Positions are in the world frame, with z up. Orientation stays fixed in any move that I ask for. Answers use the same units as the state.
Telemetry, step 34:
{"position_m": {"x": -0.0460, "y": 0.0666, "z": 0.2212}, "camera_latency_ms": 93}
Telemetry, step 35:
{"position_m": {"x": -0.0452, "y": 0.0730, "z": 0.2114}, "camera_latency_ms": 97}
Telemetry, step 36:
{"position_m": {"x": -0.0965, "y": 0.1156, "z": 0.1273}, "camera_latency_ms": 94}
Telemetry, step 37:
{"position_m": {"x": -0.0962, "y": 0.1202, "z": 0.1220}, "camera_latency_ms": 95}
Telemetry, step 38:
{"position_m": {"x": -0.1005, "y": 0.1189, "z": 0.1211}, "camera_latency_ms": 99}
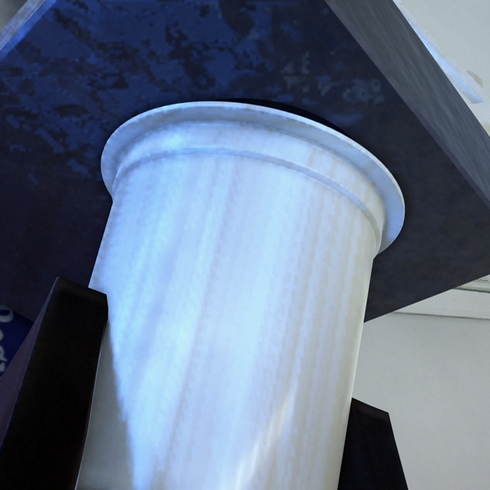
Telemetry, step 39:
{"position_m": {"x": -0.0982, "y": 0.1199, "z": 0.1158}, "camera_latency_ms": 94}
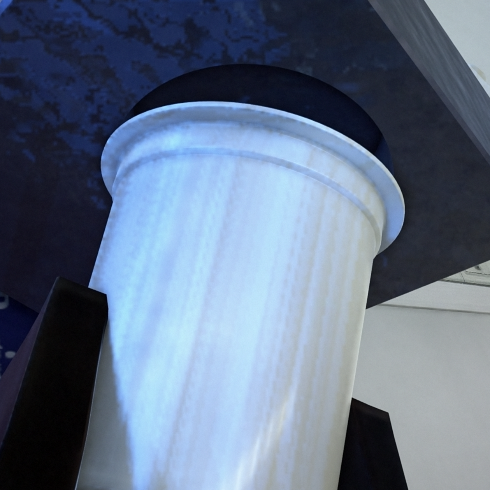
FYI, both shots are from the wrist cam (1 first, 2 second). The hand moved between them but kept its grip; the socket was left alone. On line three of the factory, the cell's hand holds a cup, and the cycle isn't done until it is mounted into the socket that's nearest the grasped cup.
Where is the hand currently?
{"x": -0.0982, "y": 0.1199, "z": 0.1158}
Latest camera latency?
94 ms
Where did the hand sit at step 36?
{"x": -0.0965, "y": 0.1156, "z": 0.1273}
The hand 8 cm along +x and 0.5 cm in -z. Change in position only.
{"x": 0.0800, "y": 0.0000, "z": -0.0050}
